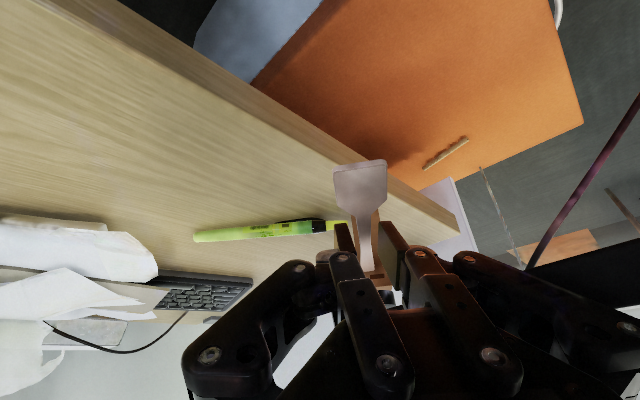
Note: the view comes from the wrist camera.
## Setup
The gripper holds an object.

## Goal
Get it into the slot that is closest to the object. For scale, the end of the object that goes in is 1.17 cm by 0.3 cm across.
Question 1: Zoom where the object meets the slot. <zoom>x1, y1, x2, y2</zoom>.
<zoom>310, 210, 410, 310</zoom>
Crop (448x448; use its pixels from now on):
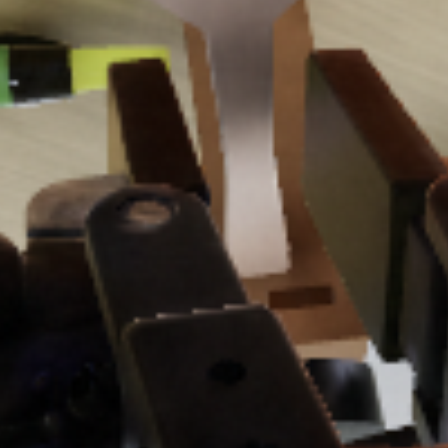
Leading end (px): [257, 268]
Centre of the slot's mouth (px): [300, 297]
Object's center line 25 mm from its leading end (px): [254, 226]
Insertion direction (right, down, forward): [0.16, 0.49, 0.86]
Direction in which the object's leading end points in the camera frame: [0.16, 0.48, 0.86]
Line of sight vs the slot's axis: 14.9°
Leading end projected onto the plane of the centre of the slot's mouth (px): [258, 269]

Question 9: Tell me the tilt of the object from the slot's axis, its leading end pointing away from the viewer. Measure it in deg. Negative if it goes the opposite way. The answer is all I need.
0.3

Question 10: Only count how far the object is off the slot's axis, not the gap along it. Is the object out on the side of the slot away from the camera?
Yes

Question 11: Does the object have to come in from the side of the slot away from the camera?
Yes
